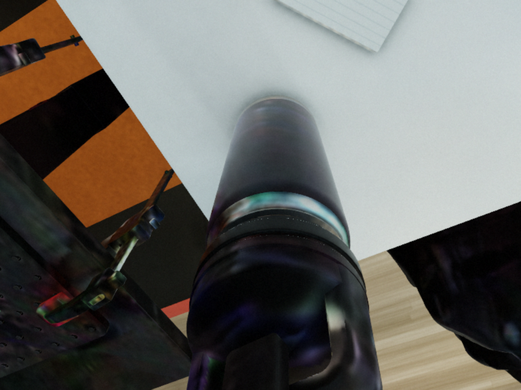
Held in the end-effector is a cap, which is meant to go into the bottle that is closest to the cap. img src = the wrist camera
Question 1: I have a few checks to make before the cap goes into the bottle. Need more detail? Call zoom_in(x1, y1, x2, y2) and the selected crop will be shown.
zoom_in(60, 90, 360, 390)
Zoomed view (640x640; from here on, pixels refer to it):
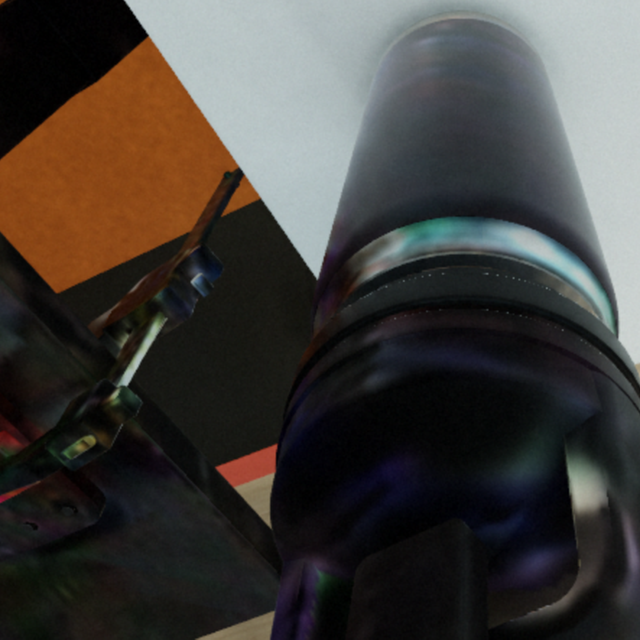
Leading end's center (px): (465, 398)
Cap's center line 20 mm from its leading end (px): (465, 463)
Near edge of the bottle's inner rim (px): (462, 264)
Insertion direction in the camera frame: [0.03, -0.49, 0.87]
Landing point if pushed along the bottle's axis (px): (464, 340)
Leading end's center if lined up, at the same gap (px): (464, 441)
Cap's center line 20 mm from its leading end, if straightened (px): (466, 464)

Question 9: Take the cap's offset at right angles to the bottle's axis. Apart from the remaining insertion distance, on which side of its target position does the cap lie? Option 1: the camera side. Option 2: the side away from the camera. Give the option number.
1

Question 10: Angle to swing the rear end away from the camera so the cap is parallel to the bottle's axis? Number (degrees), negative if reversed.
+1

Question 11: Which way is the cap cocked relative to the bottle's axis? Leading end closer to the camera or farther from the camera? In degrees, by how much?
1° farther
